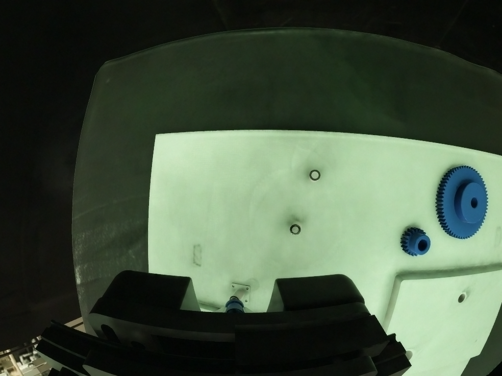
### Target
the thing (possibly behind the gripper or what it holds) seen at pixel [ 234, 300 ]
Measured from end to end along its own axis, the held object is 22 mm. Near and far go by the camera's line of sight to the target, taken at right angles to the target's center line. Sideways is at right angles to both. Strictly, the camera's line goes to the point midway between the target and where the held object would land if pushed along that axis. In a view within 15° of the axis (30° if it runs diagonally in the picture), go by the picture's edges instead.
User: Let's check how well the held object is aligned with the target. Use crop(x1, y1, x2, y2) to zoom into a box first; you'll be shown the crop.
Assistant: crop(180, 240, 280, 340)
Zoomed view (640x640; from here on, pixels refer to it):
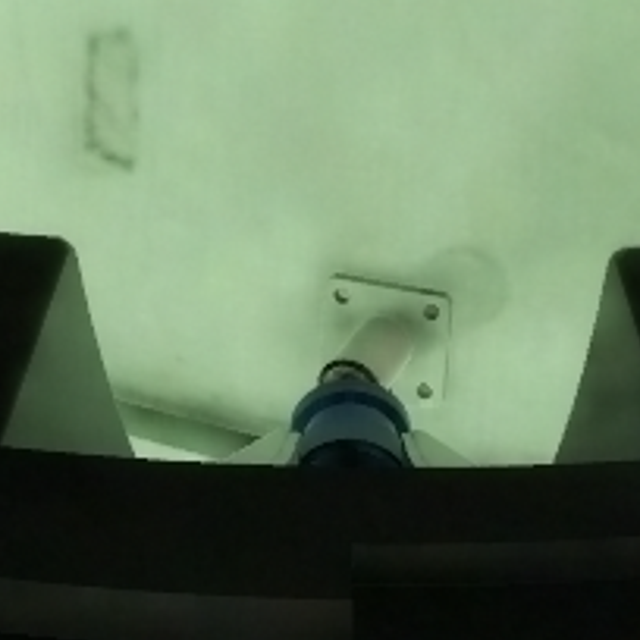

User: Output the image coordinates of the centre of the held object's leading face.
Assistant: (350, 428)

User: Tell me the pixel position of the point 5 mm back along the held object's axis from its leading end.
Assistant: (350, 447)

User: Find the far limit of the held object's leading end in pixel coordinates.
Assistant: (321, 471)

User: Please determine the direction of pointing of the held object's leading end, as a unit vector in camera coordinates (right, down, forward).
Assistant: [-0.06, 0.05, 1.00]

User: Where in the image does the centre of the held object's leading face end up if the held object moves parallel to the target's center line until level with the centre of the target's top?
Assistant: (375, 394)

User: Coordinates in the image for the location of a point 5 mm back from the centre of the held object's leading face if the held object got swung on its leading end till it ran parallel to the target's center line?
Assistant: (336, 446)

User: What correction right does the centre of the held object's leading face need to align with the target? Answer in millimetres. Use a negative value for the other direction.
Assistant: -3

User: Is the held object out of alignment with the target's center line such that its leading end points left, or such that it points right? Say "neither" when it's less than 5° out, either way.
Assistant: Left

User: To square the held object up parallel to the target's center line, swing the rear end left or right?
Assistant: Left

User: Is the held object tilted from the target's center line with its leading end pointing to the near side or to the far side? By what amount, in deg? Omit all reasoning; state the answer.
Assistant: Far side, 10°

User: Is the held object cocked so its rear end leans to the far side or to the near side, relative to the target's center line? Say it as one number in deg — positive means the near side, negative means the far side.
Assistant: 10
